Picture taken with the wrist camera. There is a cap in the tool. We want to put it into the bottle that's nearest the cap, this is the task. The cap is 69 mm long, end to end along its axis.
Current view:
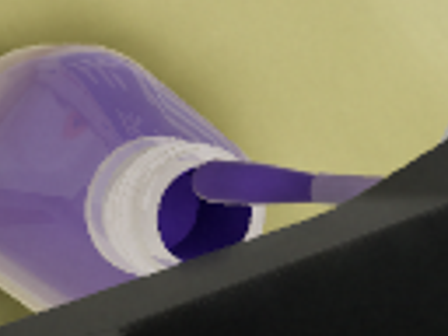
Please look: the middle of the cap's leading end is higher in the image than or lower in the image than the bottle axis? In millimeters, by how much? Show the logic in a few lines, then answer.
Leading end at [200, 179], bottle at [205, 215]
Gap along the axis ≈ 2.0 mm
Pushed straight in, it lands at [192, 178]
Its miss has a component of 34.4 px up in the image
Scale that way ≈ 11.06 px/mm
Offset = 34.4 / 11.06 = 3.1 mm
Answer: Higher, 3.1 mm

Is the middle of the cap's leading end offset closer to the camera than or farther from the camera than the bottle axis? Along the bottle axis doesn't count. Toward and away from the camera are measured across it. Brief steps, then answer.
Leading end at [200, 179], bottle at [205, 215]
Gap along the axis ≈ 2.0 mm
Pushed straight in, it lands at [192, 178]
Its miss has a component of 20.6 px closer to the camera
Scale that way ≈ 10.22 px/mm
Offset = 20.6 / 10.22 = 2.0 mm
Answer: Closer

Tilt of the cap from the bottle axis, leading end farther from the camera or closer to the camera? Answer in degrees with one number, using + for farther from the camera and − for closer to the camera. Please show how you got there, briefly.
Leading end at [200, 179]
10 mm back along its center line: [294, 186]
If it were straight, that would be at [247, 186]
The difference has a component of 54.0 px farther from the camera
At about 10.54 px/mm, that's 54.0 / 10.54 = 5.1 mm
Its rear end leans asin(5.1 / 10) = 31° that way, so its leading end points closer to the camera
Answer: -31
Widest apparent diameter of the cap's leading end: 44 px
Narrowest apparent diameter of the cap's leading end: 26 px
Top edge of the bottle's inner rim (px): [215, 166]
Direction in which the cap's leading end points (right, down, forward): [-0.91, -0.02, 0.41]
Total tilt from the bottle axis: 31°
